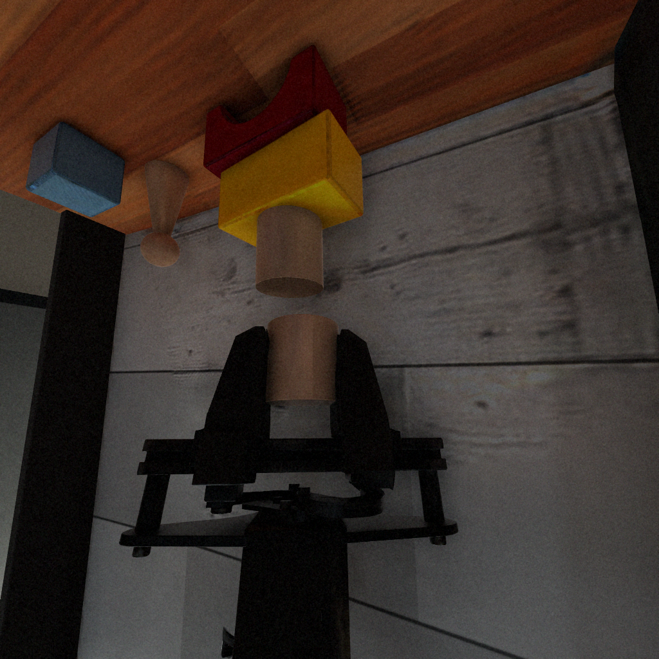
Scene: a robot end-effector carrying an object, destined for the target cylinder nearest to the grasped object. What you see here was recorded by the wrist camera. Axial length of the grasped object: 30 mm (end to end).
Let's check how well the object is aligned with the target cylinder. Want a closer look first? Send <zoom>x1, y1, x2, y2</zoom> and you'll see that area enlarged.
<zoom>210, 240, 420, 450</zoom>
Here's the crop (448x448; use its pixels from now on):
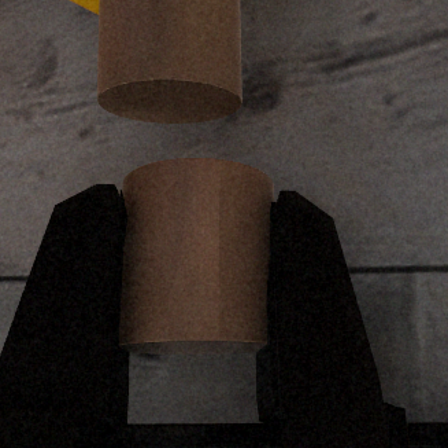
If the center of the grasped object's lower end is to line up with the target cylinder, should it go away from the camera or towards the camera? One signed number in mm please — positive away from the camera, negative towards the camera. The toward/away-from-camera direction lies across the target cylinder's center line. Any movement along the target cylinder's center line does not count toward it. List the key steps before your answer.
Leading end at (199, 185), target cylinder at (170, 105)
Gap along the axis ≈ 16.7 mm
Pushed straight on, it lands at (199, 102)
Its miss has a component of 3.6 px towards the camera
Scale that way ≈ 1.54 px/mm
Offset = 3.6 / 1.54 = 2.3 mm
Answer: 2.3
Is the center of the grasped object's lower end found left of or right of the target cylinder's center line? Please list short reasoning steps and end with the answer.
Leading end at (199, 185), target cylinder at (170, 105)
Gap along the axis ≈ 16.7 mm
Pushed straight on, it lands at (199, 102)
Its miss has a component of 28.8 px right
Scale that way ≈ 5.08 px/mm
Offset = 28.8 / 5.08 = 5.7 mm
Answer: right
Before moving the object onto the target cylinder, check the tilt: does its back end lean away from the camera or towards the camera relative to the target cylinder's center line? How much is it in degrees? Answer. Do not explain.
10 degrees towards
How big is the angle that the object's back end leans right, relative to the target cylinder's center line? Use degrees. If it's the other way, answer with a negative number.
-1
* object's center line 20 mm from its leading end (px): (197, 290)
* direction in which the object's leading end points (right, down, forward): [-0.02, -0.94, 0.33]
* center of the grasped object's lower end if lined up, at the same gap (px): (169, 187)
